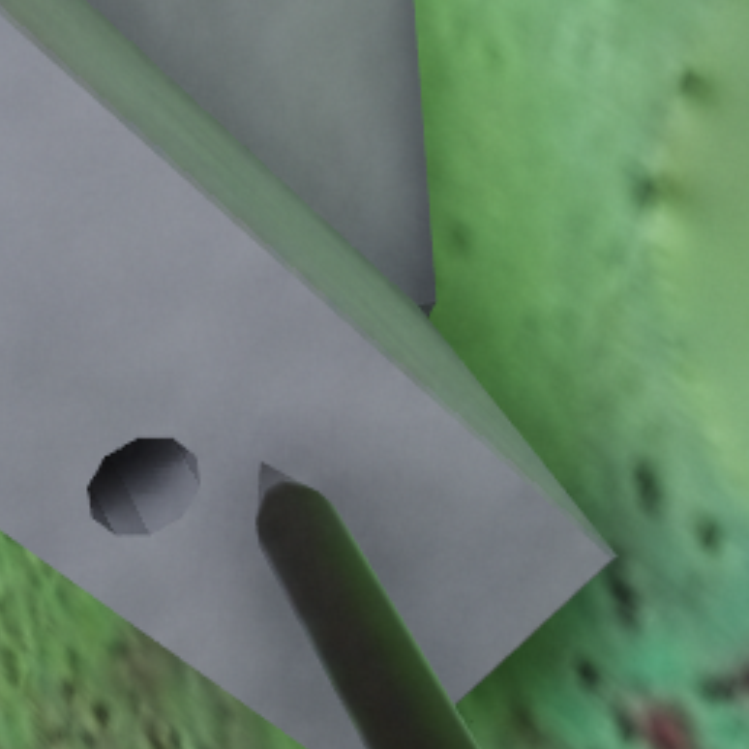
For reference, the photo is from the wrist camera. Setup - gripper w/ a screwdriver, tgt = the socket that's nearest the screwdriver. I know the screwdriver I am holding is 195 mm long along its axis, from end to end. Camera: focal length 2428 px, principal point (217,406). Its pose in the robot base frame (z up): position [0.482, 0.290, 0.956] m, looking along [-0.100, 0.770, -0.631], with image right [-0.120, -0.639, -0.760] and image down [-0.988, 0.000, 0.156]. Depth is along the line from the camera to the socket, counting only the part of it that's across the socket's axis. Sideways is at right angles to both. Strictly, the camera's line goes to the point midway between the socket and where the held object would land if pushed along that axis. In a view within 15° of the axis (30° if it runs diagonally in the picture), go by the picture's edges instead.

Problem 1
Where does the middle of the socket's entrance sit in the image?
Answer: (144,487)
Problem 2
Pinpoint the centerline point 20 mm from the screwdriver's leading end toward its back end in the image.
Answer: (337,598)
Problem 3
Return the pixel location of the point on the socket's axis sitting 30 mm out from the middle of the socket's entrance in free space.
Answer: (275,733)
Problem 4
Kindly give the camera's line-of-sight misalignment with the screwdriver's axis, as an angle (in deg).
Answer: 31
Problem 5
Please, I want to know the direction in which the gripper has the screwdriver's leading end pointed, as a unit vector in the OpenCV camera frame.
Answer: [-0.24, -0.44, 0.87]
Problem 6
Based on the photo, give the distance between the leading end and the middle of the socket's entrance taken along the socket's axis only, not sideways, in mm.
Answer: 4.7
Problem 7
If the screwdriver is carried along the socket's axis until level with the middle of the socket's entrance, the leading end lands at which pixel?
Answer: (240,428)
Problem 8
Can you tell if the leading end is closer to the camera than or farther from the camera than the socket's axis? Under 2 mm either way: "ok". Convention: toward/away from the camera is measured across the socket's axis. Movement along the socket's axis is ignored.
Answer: ok
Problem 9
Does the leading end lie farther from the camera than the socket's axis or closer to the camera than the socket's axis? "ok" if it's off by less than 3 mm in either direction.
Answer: ok
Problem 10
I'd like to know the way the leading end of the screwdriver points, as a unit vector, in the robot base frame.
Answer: [0.37, 0.82, -0.43]
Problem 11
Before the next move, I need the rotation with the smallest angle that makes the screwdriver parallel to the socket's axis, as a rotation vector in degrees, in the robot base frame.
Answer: [4, -4, -4]
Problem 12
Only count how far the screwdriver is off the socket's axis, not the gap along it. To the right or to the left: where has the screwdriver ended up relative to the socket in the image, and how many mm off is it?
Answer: To the right, 8.4 mm
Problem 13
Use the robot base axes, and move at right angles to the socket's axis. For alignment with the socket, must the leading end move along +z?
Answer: Yes
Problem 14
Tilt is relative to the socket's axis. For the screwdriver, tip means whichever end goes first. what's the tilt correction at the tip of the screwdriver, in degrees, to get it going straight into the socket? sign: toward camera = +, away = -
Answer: +7°
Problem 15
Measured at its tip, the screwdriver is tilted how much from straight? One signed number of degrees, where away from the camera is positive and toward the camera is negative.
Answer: +7°
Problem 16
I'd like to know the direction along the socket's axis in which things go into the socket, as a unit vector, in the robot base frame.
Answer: [0.46, 0.82, -0.35]
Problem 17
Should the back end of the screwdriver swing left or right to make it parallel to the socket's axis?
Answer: Right
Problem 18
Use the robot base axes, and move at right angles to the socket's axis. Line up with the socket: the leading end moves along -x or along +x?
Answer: -x
